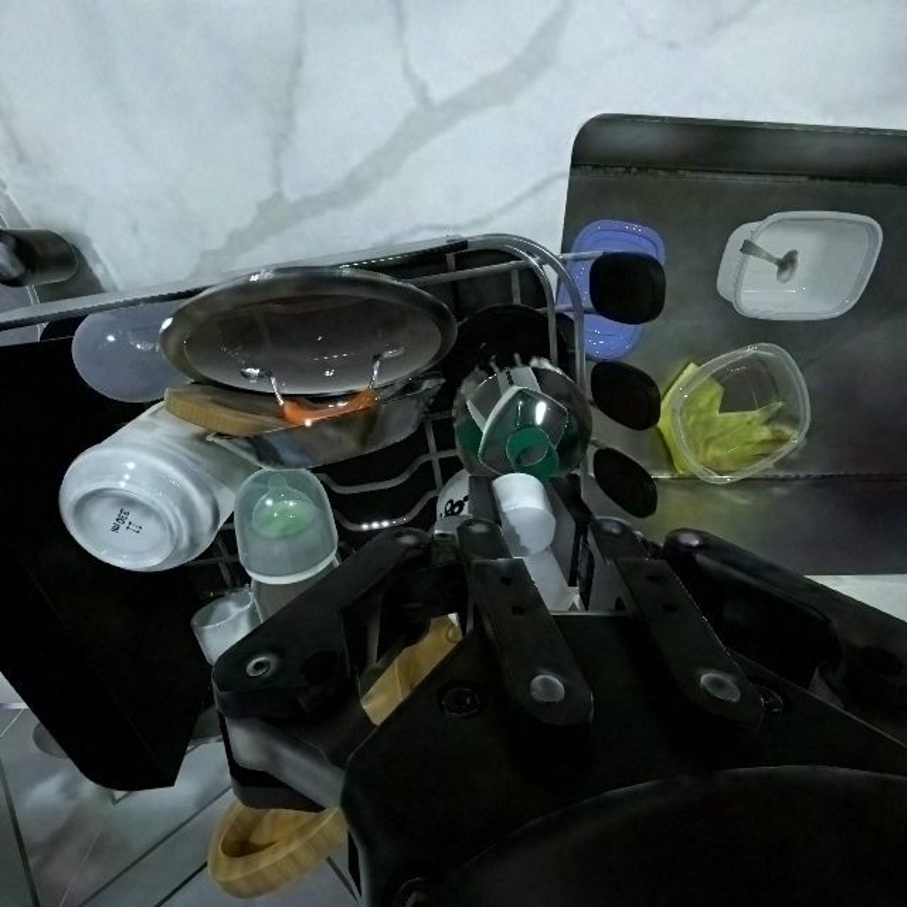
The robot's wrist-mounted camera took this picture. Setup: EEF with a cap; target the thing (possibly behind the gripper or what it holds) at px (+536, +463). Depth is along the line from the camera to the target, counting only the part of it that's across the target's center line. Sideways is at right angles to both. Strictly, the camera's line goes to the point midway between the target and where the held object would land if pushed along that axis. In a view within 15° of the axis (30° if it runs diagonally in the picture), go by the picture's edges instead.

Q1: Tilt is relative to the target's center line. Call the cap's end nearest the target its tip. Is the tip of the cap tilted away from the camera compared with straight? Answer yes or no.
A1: no

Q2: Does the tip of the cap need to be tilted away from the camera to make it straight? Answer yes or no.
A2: yes

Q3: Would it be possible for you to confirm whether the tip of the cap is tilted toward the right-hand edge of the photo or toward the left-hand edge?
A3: It is tilted toward the right-hand edge.

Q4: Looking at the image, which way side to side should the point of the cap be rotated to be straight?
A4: Left

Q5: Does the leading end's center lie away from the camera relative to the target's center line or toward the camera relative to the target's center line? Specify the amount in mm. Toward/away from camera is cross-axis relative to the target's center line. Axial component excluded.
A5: Toward, 10 mm

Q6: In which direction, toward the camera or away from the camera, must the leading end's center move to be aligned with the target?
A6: Away
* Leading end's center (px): [513, 499]
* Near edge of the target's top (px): [528, 443]
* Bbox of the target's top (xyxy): [512, 442, 559, 483]
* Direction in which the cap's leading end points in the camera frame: [-0.05, -0.54, 0.84]
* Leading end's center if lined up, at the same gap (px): [556, 506]
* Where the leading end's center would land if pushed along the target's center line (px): [499, 456]
